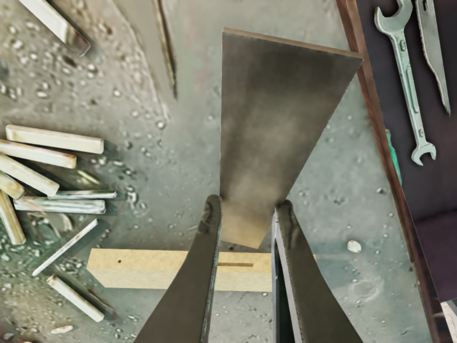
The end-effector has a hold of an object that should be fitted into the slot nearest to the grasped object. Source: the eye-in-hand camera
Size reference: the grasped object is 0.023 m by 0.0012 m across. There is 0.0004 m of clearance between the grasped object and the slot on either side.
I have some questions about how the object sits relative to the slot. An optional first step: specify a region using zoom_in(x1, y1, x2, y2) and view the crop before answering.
zoom_in(170, 140, 330, 300)
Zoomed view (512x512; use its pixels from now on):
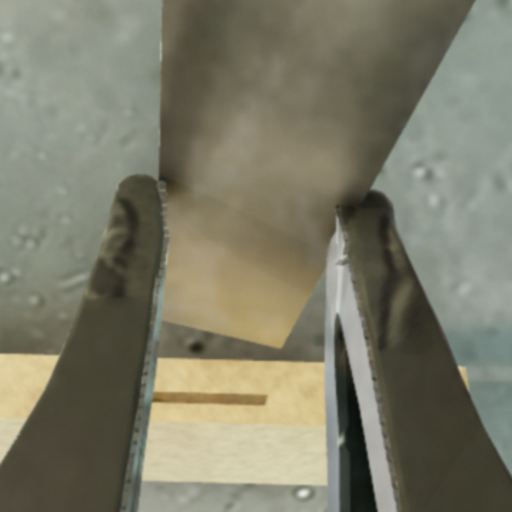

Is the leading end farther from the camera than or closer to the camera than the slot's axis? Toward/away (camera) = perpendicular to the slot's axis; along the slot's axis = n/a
farther

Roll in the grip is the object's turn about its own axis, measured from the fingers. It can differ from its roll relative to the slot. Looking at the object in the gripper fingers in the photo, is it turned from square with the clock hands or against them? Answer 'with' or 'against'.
with

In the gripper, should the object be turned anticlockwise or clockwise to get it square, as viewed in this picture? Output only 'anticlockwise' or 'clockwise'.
anticlockwise

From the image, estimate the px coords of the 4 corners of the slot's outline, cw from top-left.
(137, 391), (268, 394), (268, 405), (137, 402)

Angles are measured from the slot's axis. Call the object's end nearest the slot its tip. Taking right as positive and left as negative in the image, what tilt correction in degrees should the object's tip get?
1.6°

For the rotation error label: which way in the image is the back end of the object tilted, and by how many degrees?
Right, 1.6°

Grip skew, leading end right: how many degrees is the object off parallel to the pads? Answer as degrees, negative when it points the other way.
-0.4

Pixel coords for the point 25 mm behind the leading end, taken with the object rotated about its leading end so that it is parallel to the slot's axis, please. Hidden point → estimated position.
(227, 269)

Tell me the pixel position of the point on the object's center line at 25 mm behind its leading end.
(228, 297)

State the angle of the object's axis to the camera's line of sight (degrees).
12.6

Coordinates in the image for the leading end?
(219, 330)

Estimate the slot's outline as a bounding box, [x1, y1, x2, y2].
[137, 391, 268, 405]

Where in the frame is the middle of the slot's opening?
(203, 398)

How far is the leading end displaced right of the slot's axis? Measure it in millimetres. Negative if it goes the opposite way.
1

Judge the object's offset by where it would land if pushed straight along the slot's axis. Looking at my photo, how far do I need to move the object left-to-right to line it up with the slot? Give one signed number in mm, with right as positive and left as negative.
-1 mm

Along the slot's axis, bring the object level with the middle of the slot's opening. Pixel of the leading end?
(216, 350)

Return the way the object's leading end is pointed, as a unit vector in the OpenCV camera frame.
[-0.03, 0.41, 0.91]

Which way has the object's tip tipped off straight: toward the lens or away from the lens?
Away from the lens, by 10.3°.

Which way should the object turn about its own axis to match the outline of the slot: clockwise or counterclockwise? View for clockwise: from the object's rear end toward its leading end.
counterclockwise

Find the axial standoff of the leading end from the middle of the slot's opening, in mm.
9
